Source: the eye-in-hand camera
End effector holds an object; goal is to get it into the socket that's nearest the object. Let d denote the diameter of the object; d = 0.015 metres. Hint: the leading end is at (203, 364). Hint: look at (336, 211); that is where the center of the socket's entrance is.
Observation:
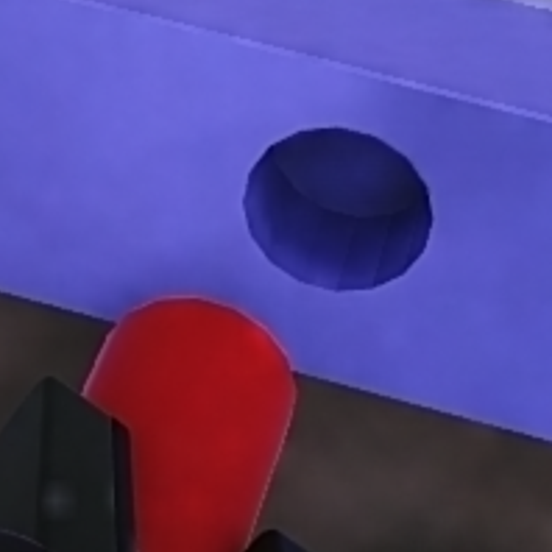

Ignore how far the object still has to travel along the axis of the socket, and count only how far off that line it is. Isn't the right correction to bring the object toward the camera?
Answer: No

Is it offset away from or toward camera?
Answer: Toward

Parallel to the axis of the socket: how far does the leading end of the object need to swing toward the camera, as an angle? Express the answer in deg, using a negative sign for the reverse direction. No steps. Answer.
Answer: -9

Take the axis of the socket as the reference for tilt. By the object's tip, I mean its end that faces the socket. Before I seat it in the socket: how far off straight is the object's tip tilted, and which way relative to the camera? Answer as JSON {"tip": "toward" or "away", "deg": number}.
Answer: {"tip": "toward", "deg": 9}

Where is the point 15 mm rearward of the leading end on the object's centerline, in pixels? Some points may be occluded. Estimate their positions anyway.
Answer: (149, 501)

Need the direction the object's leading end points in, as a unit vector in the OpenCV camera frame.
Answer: [0.31, -0.63, 0.71]

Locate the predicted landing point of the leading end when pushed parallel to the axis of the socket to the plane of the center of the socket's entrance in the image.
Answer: (273, 174)
